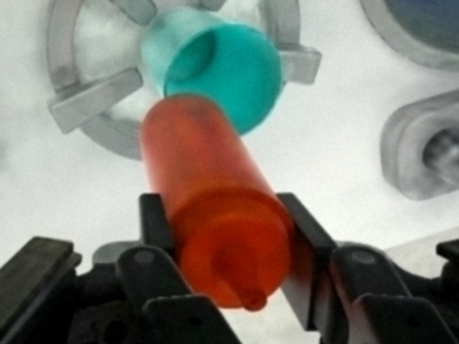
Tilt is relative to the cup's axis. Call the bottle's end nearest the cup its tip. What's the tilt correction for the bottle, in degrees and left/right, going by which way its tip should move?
8° left
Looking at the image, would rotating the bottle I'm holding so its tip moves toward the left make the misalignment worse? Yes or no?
No
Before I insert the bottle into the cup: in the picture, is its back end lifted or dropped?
Lifted
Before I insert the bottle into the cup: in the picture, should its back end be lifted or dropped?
Dropped
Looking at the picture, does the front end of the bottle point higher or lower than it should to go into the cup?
lower
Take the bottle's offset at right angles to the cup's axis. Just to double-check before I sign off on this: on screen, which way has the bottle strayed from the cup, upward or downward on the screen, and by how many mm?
Downward, 18.6 mm
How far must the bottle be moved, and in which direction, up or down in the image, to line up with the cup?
18.6 mm up
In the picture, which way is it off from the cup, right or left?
left
